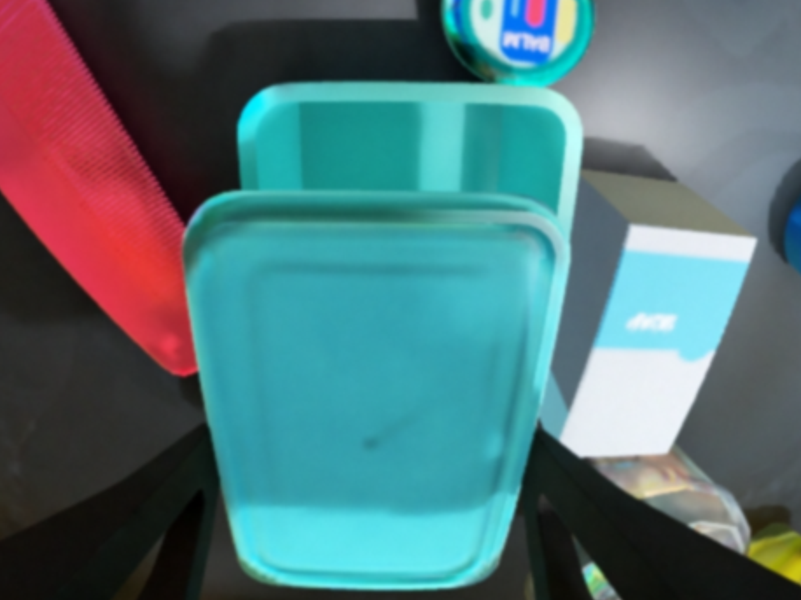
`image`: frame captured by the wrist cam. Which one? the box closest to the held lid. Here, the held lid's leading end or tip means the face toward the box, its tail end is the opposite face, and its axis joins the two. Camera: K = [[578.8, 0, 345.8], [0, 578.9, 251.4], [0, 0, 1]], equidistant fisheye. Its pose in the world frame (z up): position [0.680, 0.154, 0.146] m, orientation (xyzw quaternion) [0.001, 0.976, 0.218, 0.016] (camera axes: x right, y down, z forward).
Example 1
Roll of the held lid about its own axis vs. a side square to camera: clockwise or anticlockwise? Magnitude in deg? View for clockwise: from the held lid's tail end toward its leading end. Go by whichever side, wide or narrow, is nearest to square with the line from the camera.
1° clockwise

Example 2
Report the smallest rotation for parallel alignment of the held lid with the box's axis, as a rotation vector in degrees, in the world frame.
[-1, 0, 0]

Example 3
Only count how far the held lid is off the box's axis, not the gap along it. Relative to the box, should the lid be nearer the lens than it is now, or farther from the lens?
Nearer

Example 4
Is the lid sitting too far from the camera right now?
Yes

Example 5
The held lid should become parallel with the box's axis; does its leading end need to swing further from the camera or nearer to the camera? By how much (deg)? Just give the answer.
1° nearer

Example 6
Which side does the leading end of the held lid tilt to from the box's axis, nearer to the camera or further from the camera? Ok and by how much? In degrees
1° further

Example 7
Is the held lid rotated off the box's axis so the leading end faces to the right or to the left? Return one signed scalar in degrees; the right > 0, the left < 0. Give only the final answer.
0

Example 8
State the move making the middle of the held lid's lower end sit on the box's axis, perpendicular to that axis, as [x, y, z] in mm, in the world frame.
[-7.5, -16.7, 0.0]

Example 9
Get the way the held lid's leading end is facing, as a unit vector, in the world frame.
[0.00, 0.01, -1.00]

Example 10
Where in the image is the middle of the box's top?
(407, 331)

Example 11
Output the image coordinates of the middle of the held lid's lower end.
(372, 432)

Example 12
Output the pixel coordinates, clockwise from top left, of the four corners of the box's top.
(232, 83), (590, 89), (517, 490), (272, 491)

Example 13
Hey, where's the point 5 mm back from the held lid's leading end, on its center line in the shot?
(372, 448)

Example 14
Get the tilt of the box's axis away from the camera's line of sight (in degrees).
33

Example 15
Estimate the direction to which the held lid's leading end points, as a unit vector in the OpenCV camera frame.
[0.03, -0.41, 0.91]

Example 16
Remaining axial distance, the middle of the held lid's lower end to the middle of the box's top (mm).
14.7 mm

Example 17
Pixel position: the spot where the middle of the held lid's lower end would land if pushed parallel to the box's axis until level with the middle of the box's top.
(371, 390)
